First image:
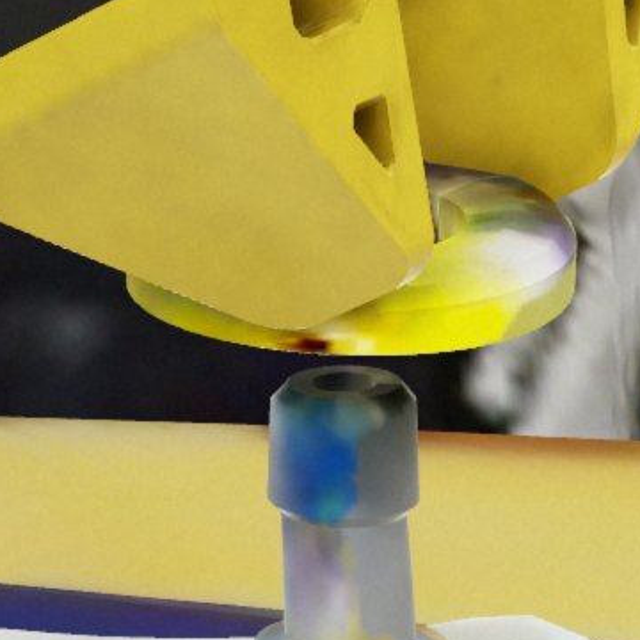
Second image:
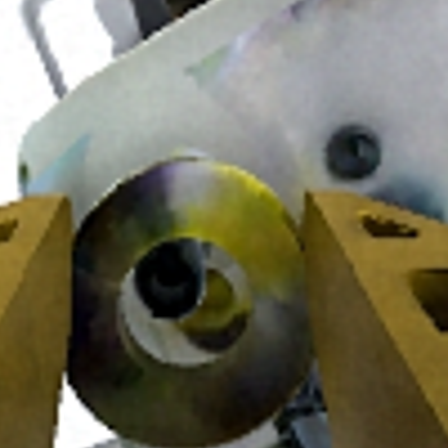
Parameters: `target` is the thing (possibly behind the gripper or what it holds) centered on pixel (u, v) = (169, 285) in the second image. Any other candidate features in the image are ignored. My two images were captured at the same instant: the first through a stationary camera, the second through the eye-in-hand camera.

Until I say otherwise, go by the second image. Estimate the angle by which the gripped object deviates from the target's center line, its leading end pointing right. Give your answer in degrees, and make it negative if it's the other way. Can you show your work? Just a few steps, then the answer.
Leading end at x=183, y=293
10 mm back along its center line: x=183, y=324
If it were straight, that would be at x=183, y=326
The difference has a component of 0.1 px right
At about 8.15 px/mm, that's 0.1 / 8.15 = 0.0 mm
Its back end leans asin(0.0 / 10) = 0° that way
Answer: 0
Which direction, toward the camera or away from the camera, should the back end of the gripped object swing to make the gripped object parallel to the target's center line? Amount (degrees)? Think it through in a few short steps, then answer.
Leading end at x=183, y=293
10 mm back along its center line: x=183, y=324
If it were straight, that would be at x=183, y=326
The difference has a component of 2.3 px toward the camera
At about 8.46 px/mm, that's 2.3 / 8.46 = 0.3 mm
Its back end leans asin(0.3 / 10) = 2° that way, so its leading end points away from the camera
Answer: 2° away
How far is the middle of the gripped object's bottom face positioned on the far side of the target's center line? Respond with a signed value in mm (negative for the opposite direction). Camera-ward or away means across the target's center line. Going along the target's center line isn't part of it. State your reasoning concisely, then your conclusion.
The second image: leading end at x=183, y=293, target at x=169, y=285
The first image: leading end at x=355, y=285, target at x=343, y=382
Let g be the gap along the axis, d the offset away from the second image's camera, and s the offset to the right in the second image
s ≈ 2.2 mm
In the second image it looks 0.8 mm out along the axis: 0.36 g + 0.93 d - 0.02 s = 0.8
In the first image it looks 7.8 mm out along the axis: 0.95 g + 0.18 d - 0.26 s = 7.8
Solving: g = 9.3 mm, d = -2.7 mm
Answer: -2.7
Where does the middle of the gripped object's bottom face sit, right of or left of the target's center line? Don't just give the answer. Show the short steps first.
Leading end at x=183, y=293, target at x=169, y=285
Gap along the axis ≈ 9.3 mm
Pushed straight on, it lands at x=184, y=268
Its miss has a component of 14.5 px right
Scale that way ≈ 6.63 px/mm
Offset = 14.5 / 6.63 = 2.2 mm
Answer: Right
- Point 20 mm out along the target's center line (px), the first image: x=342, y=145
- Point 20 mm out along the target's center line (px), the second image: x=164, y=350
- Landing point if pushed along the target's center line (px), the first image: x=355, y=394
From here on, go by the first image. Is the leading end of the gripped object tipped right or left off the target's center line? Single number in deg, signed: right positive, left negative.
-1
